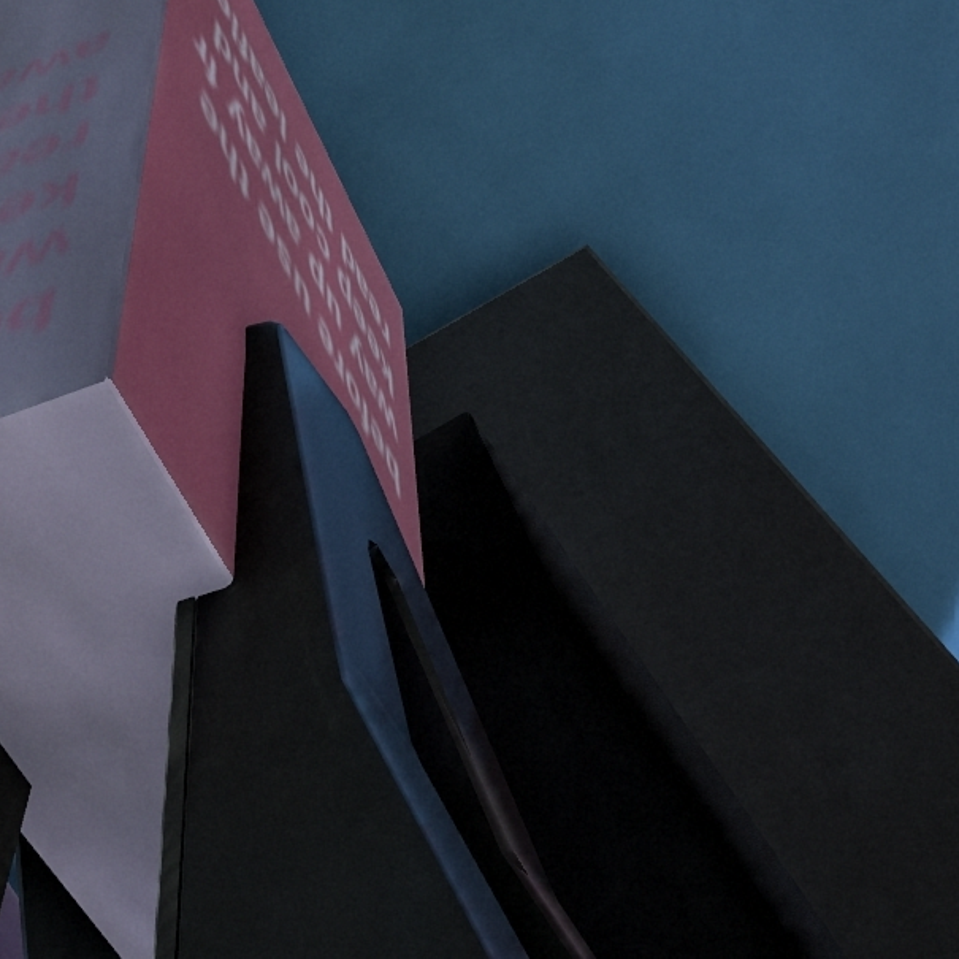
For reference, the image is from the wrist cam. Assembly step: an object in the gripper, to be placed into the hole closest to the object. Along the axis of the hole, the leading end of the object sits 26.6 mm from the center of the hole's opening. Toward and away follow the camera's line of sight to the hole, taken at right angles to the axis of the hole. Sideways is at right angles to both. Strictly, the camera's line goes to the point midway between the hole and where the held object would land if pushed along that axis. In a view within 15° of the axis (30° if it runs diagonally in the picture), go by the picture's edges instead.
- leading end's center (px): [310, 601]
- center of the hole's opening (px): [519, 716]
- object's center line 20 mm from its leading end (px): [200, 413]
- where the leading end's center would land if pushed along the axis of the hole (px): [422, 780]
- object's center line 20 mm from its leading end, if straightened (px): [206, 434]
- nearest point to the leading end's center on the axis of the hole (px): [419, 531]
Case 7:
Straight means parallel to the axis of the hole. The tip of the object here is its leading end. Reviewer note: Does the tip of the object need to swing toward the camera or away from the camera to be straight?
The tip needs to swing 7° away from the camera.
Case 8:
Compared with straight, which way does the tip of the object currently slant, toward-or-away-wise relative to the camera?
Toward the camera
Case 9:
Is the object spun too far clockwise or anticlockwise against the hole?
clockwise
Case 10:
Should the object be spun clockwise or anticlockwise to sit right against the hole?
anticlockwise
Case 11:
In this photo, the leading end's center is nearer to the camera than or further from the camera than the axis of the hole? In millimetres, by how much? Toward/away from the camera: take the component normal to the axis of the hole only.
nearer, 0.5 mm
